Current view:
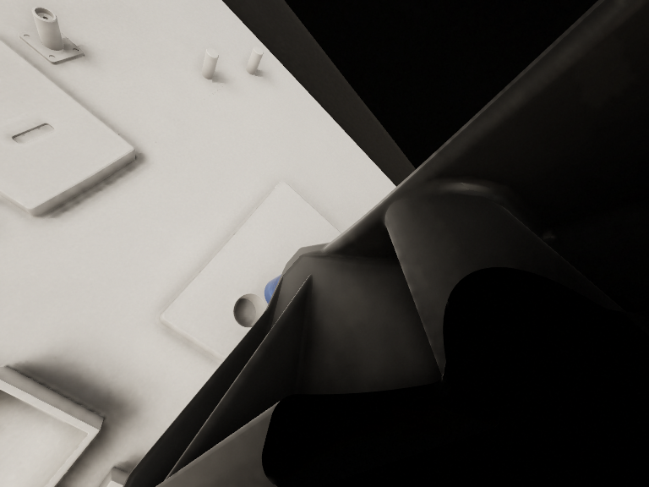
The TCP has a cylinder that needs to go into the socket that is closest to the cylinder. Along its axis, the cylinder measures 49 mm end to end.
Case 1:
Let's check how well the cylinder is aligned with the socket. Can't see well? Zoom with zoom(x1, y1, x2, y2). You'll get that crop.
zoom(220, 260, 320, 360)
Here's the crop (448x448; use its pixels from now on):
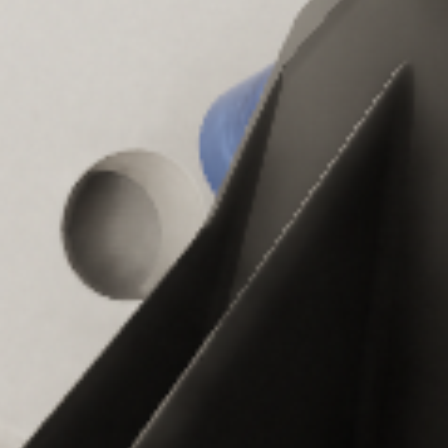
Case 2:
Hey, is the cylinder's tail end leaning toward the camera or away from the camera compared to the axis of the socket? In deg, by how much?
toward, 1°
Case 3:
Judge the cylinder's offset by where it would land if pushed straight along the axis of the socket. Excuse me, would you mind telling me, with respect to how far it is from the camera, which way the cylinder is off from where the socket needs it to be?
Too far from the camera
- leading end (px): (262, 152)
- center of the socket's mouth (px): (135, 223)
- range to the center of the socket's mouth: 14.2 cm
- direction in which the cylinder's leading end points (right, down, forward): [-0.54, 0.33, 0.77]
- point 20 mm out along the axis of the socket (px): (200, 199)
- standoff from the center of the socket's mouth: 14 mm
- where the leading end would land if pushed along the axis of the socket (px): (216, 171)
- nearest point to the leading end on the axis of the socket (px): (177, 208)
